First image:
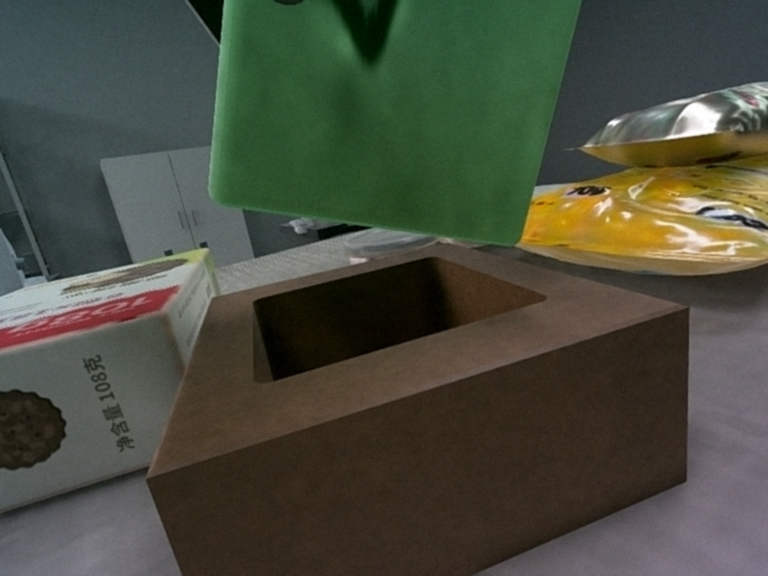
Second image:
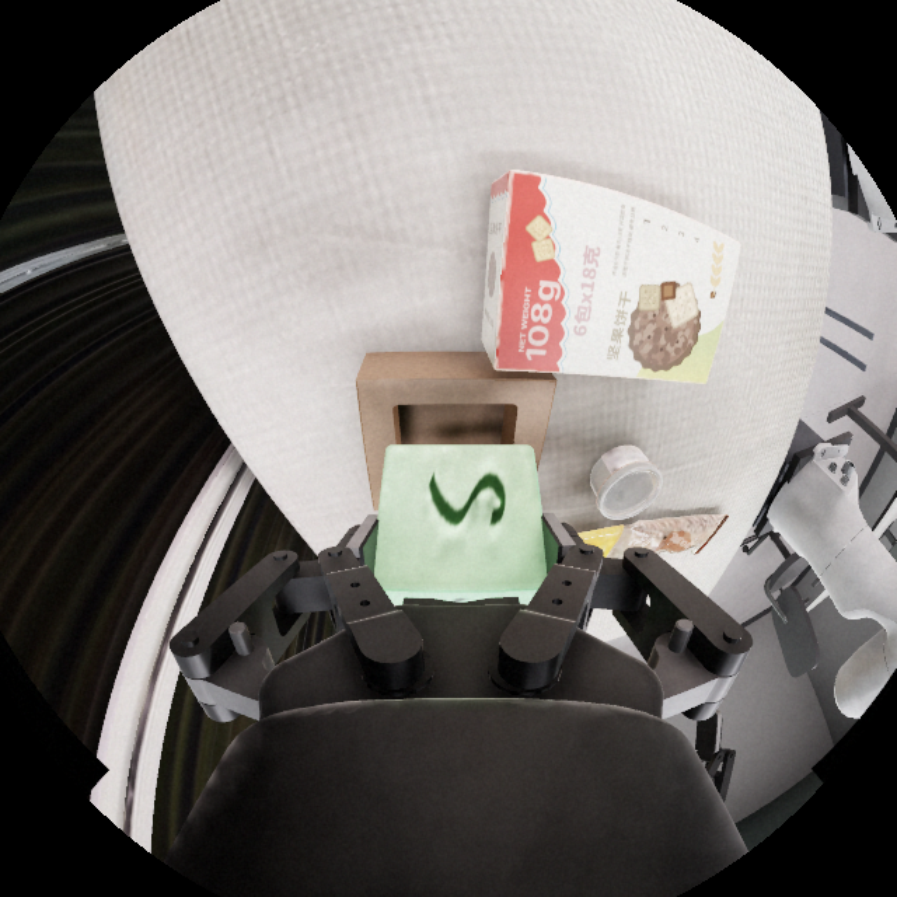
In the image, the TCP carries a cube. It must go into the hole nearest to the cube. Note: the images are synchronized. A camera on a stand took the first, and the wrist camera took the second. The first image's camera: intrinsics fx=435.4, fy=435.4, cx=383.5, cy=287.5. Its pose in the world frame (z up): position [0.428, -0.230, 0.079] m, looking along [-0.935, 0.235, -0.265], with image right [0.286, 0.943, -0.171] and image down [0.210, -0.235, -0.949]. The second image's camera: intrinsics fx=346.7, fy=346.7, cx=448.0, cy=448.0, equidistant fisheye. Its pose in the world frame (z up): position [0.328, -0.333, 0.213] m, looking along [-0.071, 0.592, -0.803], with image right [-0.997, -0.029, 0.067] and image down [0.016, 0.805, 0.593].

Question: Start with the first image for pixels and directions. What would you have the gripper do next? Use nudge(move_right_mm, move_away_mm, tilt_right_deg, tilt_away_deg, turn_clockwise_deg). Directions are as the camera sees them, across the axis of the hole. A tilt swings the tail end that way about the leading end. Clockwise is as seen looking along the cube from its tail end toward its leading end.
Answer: nudge(3.2, 0.3, -20, -1, 3)
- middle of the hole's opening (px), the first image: [374, 299]
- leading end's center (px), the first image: [346, 211]
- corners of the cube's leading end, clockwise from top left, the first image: [215, 182], [408, 213], [527, 250], [208, 205]
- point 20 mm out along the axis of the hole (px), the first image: [361, 232]
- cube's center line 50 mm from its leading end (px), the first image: [377, 11]
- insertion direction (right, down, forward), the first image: [0.17, 0.95, 0.26]
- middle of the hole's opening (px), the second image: [455, 453]
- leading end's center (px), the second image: [460, 478]
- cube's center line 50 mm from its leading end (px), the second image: [461, 566]
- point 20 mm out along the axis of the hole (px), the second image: [458, 474]
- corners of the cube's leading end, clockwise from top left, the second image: [386, 442], [536, 443], [514, 503], [403, 503]
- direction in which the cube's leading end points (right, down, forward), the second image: [0.01, -0.83, 0.56]
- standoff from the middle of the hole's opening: 26.7 mm
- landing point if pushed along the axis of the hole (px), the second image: [456, 449]
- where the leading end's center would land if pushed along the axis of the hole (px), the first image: [363, 301]
